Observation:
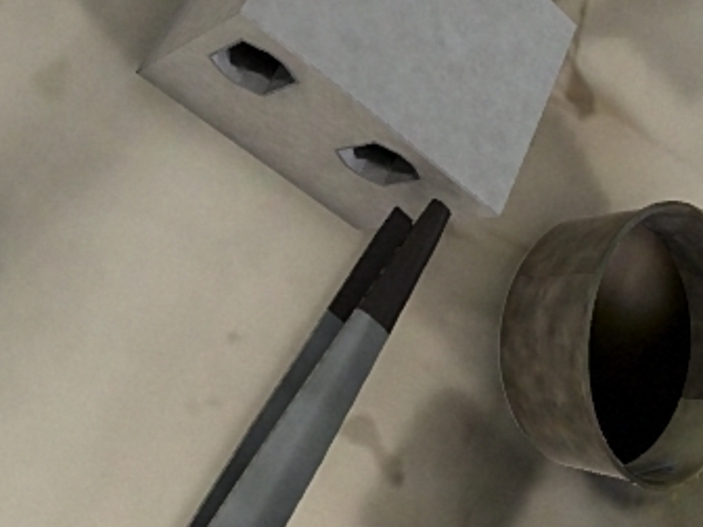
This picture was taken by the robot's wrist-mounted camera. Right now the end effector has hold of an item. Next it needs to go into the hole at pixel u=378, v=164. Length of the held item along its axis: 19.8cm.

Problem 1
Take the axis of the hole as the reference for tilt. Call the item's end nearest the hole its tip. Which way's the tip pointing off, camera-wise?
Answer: Away from the camera.

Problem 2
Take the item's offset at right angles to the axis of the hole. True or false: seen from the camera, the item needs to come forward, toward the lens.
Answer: True

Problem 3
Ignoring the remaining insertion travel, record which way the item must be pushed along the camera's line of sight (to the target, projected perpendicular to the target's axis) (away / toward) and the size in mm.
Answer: Toward, 2.9 mm

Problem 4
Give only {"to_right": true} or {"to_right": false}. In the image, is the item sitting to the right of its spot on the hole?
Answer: {"to_right": true}

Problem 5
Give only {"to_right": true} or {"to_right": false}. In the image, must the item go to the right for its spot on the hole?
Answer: {"to_right": false}

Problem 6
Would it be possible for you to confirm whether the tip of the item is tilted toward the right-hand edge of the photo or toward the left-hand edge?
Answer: It is tilted toward the right-hand edge.

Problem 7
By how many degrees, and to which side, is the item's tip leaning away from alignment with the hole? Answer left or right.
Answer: 5 degrees, right
